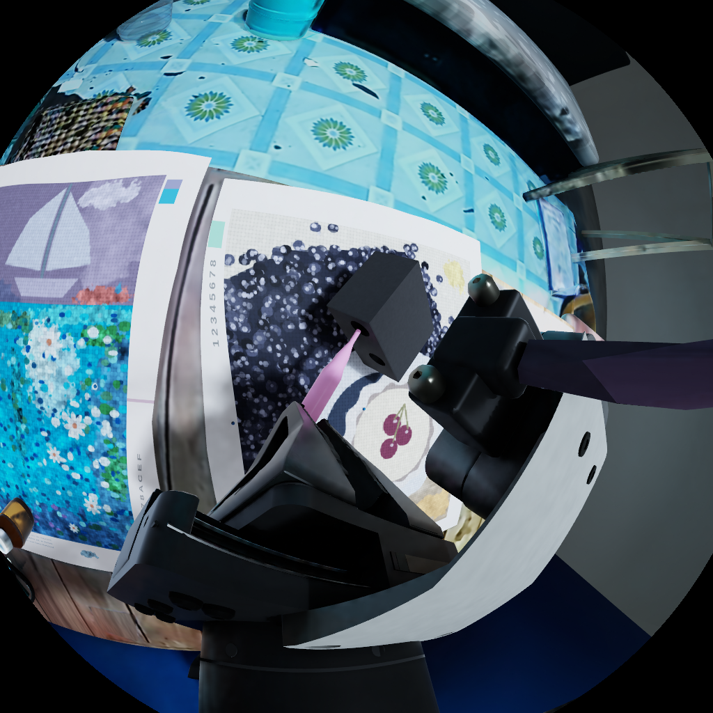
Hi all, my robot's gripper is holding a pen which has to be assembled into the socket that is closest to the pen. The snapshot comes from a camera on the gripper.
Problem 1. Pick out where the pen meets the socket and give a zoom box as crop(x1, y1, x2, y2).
crop(300, 270, 400, 370)
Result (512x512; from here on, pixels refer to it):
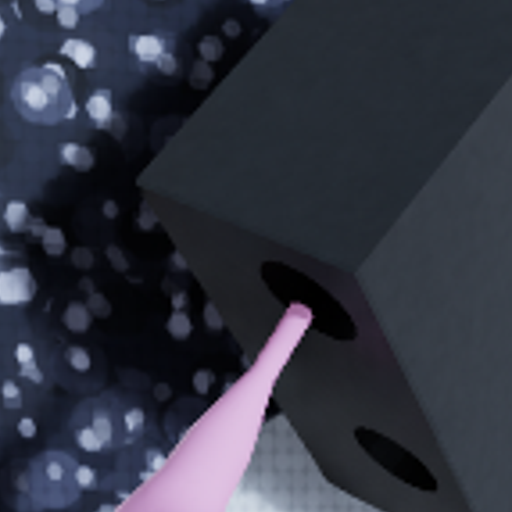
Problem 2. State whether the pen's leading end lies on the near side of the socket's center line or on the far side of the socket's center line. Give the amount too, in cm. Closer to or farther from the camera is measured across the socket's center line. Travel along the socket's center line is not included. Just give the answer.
0.00 cm
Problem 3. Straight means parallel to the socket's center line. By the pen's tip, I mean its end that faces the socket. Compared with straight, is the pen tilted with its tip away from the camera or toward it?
It's tilted with its tip away from the camera.
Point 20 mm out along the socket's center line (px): [196, 442]
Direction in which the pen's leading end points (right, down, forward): [0.47, -0.80, 0.37]
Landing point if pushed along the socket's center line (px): [308, 302]
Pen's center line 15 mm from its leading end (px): [234, 420]
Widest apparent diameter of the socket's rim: 120 px
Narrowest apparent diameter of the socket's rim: 39 px
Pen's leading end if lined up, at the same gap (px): [301, 310]
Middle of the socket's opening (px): [307, 301]
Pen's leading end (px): [301, 311]
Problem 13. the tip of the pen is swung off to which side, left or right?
left
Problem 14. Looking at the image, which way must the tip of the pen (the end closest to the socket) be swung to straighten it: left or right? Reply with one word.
right
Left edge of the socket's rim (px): [260, 264]
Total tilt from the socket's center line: 10°
